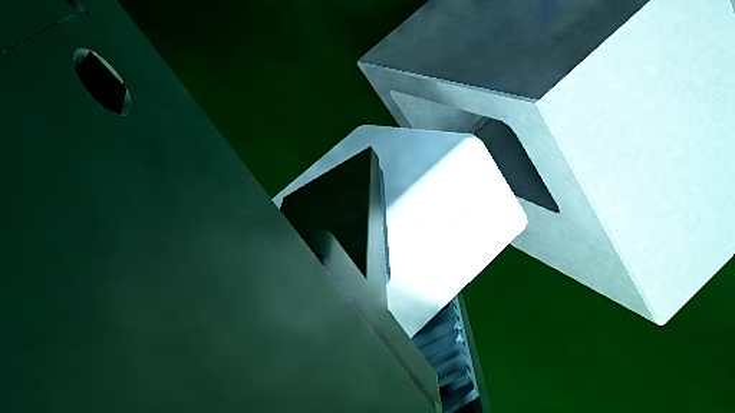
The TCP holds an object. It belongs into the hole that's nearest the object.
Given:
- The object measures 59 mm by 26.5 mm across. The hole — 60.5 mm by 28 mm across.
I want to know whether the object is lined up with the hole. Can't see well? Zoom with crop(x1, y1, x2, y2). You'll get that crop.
crop(330, 0, 640, 310)
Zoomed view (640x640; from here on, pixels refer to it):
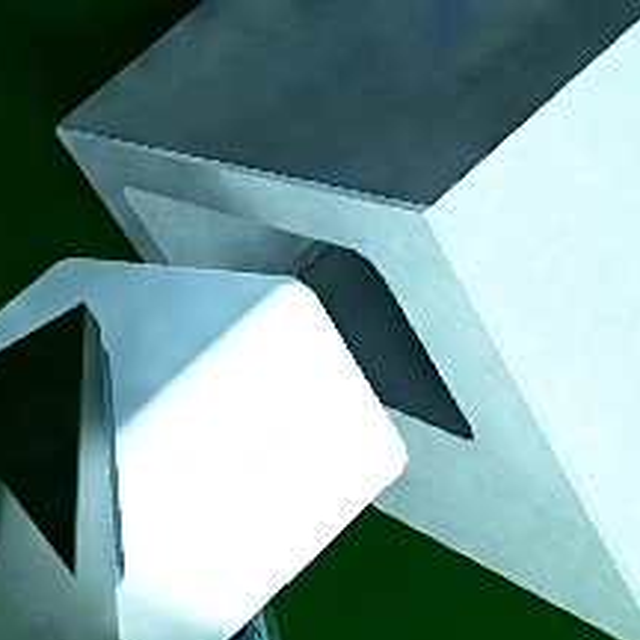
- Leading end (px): (225, 340)
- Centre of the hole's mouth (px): (278, 300)
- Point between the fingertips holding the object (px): (87, 492)
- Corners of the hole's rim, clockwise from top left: (116, 183), (370, 254), (482, 447), (215, 332)
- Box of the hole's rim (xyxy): [116, 183, 482, 447]
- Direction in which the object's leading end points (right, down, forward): [0.73, -0.64, 0.25]
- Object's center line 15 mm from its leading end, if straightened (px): (135, 420)
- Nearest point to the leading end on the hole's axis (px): (228, 345)
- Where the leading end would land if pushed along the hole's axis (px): (275, 295)
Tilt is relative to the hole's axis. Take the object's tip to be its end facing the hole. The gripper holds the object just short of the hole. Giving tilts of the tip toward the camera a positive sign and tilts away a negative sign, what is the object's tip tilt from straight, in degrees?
-6.4°
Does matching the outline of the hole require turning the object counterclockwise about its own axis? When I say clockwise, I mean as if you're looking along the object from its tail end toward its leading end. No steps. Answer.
No
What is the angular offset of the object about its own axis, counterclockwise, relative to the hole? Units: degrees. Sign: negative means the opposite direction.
4.5
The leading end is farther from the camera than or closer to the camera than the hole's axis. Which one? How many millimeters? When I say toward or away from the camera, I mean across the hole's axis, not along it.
Closer, 0.4 mm
